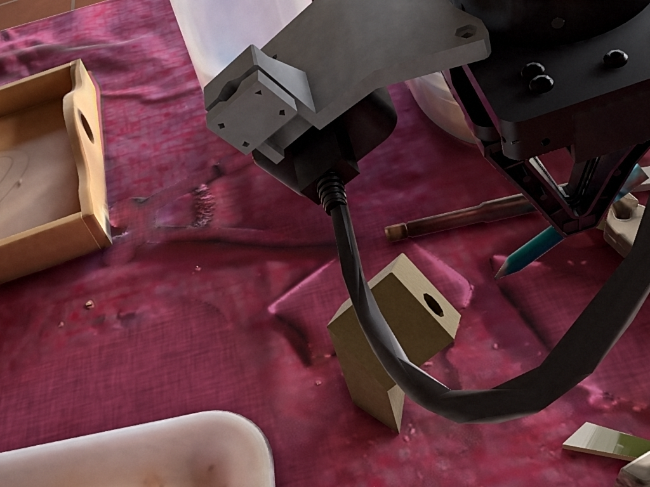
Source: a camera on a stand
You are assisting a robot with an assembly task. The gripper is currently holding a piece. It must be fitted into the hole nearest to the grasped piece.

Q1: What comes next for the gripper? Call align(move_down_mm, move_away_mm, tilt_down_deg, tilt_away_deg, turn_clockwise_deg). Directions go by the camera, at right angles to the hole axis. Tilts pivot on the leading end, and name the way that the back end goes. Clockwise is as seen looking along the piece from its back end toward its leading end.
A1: align(-7.0, 3.5, -2, -2, 0)

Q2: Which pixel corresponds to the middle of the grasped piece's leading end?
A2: [495, 278]

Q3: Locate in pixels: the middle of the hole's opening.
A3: [433, 305]

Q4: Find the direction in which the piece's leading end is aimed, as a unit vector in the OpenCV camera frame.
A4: [-0.72, 0.59, 0.35]

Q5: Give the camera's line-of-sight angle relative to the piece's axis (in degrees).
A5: 78°

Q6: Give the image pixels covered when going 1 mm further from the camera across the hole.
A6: 0.8

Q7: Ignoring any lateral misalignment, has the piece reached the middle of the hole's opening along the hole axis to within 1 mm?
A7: No

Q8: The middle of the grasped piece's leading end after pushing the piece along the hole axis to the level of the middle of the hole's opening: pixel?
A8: [442, 320]

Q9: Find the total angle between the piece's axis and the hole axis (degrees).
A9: 3°
